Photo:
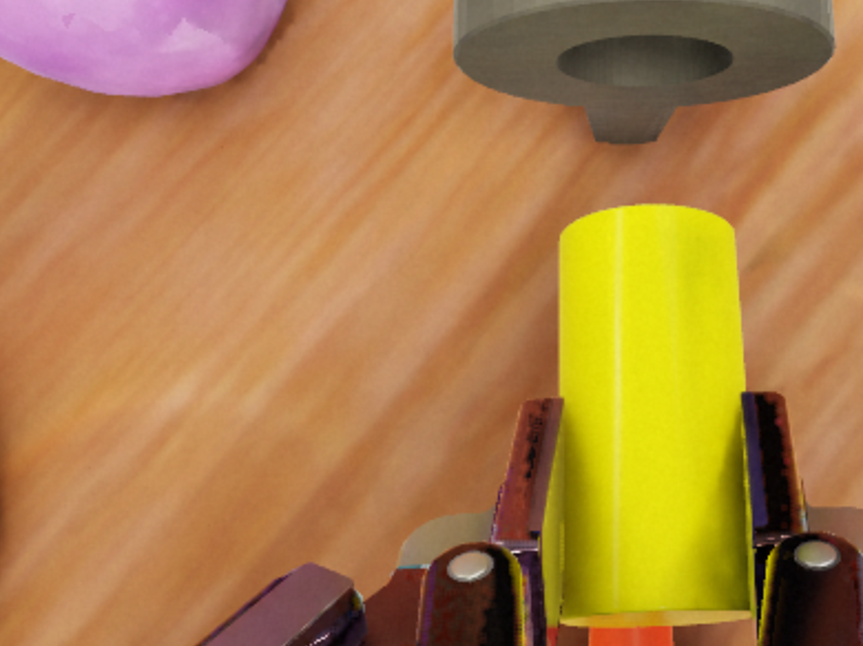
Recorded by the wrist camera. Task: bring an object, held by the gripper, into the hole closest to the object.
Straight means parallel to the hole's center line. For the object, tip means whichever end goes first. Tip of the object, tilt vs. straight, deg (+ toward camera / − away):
-13°
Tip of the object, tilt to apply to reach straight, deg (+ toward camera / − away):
13°
